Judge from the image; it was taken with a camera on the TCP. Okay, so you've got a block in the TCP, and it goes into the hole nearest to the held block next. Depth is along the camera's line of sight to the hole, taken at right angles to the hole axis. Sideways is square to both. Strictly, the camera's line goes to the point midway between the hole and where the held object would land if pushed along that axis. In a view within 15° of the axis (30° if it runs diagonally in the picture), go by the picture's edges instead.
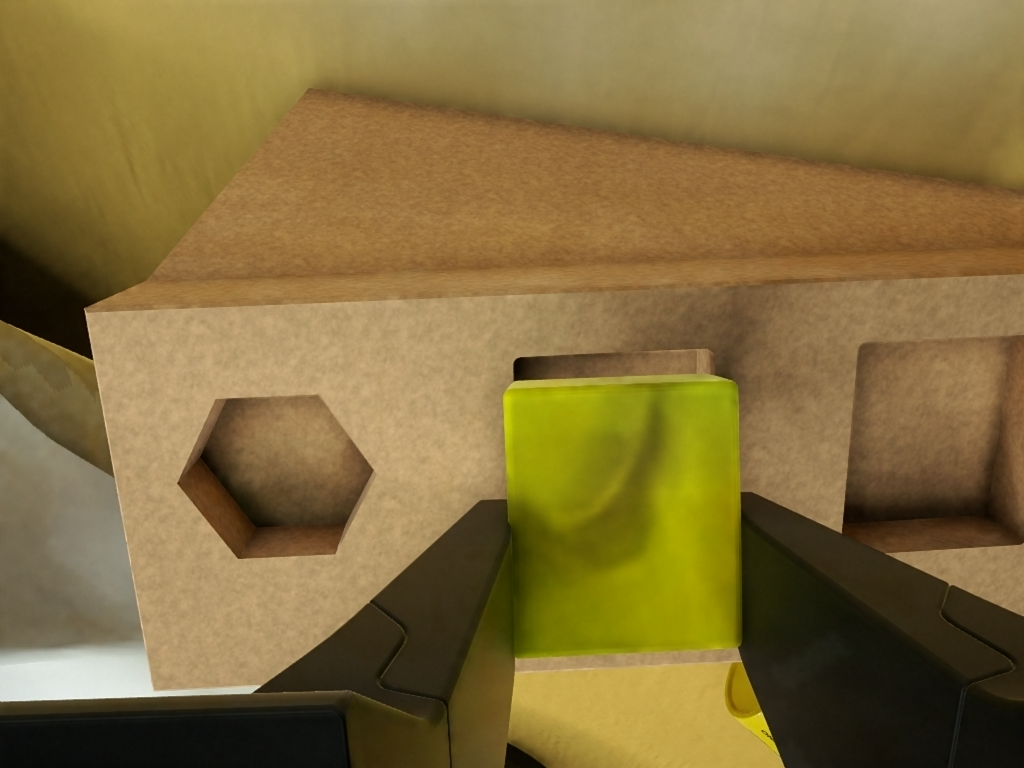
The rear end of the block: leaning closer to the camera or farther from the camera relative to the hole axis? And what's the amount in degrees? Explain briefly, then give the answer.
If it were straight, the block would be seen about 25° from end-on
It's seen about 14° from end-on
Its rear end leans 25 - 14 = 11° closer to the camera, so its leading end points farther from the camera
So: Closer, 11°

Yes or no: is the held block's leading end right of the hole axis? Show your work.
Leading end at (612, 493), hole at (613, 463)
Gap along the axis ≈ 9.9 mm
Pushed straight in, it lands at (602, 466)
Its miss has a component of 11.8 px left
Scale that way ≈ 6.84 px/mm
Offset = 11.8 / 6.84 = 1.7 mm
So: No
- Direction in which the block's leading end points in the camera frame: [0.00, -0.10, 1.00]
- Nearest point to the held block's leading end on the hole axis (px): (624, 490)
